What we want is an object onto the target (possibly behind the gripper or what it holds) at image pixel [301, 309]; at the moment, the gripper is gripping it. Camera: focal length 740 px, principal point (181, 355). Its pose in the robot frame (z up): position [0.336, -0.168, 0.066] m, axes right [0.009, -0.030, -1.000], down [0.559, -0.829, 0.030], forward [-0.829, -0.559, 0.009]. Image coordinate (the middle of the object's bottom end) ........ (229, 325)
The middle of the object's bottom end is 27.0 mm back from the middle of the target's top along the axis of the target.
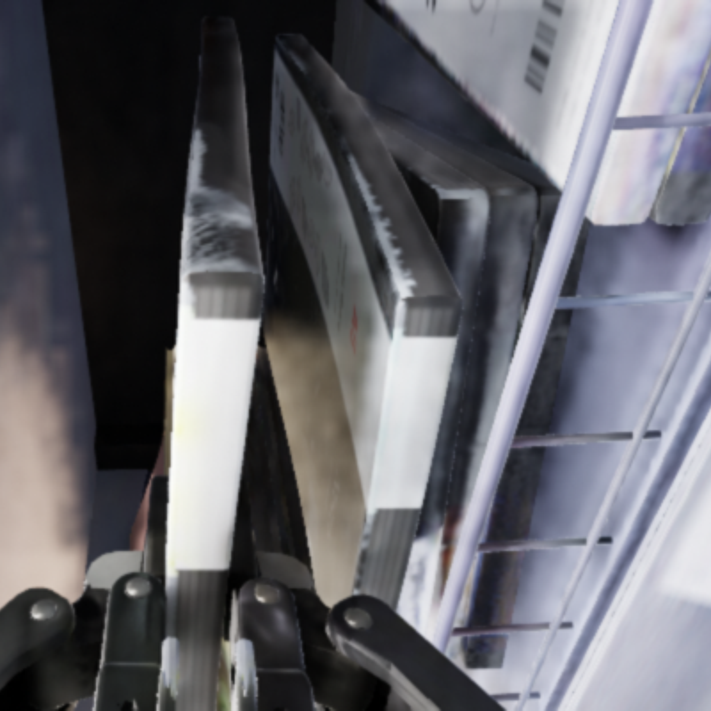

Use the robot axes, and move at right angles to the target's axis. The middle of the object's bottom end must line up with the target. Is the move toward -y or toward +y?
-y

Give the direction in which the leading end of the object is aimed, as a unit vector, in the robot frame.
[0.05, -0.06, -1.00]

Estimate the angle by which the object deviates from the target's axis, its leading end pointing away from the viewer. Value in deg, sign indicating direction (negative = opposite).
-1

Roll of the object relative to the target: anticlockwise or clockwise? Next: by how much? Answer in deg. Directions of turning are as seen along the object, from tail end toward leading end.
0 degrees

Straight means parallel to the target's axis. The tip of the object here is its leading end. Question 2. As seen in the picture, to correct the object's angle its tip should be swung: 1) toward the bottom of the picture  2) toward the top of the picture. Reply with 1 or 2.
2

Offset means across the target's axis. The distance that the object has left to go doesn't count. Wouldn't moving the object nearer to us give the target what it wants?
No

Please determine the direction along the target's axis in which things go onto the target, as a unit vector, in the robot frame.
[0.00, 0.00, -1.00]

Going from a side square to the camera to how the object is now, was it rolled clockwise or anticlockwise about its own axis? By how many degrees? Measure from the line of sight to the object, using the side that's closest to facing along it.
clockwise, 32 degrees

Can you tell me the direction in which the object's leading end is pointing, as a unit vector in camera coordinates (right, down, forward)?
[1.00, 0.05, -0.02]

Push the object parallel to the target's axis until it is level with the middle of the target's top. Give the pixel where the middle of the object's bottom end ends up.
(313, 323)

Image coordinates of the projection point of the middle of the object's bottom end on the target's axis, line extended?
(225, 311)
